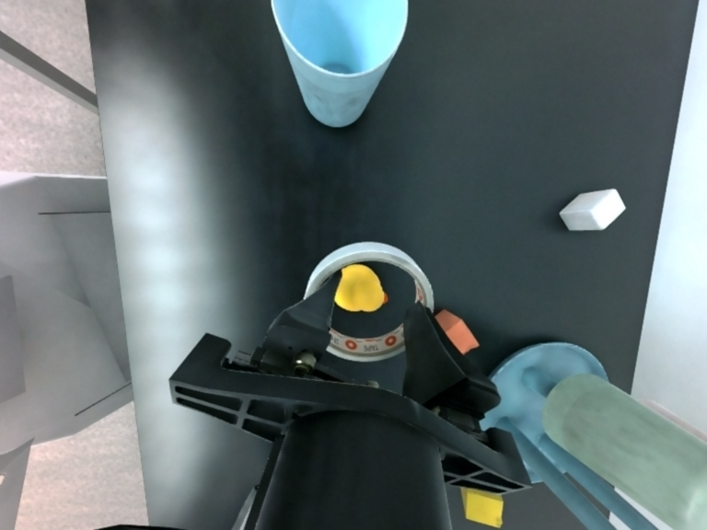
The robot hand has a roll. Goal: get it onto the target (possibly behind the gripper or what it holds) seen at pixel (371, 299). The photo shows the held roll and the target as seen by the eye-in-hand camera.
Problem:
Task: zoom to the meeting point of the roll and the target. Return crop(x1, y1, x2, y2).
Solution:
crop(270, 240, 470, 440)
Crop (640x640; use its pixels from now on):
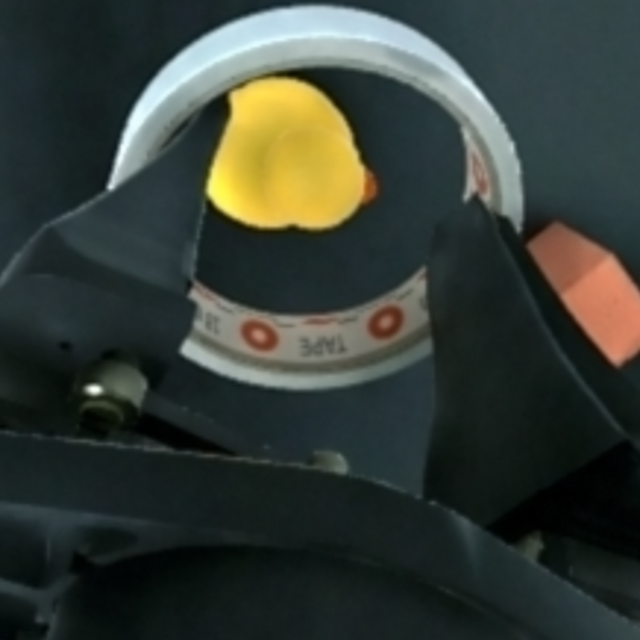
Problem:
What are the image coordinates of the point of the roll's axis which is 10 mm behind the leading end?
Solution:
[313, 211]
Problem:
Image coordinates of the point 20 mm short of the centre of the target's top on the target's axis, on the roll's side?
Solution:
[341, 212]
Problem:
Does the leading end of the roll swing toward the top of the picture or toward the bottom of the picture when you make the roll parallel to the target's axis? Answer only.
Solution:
down
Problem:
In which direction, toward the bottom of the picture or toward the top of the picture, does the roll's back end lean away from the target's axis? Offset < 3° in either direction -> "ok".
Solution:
down
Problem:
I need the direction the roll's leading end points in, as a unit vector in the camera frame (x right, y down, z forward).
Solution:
[-0.04, -0.40, 0.92]
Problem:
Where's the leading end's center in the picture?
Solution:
[308, 187]
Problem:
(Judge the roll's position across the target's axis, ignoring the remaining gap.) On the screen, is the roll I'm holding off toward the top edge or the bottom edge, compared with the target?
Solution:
top
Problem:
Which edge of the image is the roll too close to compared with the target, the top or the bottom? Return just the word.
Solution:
top
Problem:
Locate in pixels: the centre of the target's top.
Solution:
[323, 189]
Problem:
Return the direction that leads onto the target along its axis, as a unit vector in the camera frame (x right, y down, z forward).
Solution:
[-0.13, -0.12, 0.98]
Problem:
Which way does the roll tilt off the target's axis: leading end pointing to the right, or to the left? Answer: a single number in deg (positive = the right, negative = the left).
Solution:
5
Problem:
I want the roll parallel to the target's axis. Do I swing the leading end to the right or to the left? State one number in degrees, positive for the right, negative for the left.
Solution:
-5
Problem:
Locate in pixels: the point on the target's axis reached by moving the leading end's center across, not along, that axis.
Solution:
[338, 208]
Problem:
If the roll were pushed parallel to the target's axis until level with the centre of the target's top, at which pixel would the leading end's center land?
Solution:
[296, 169]
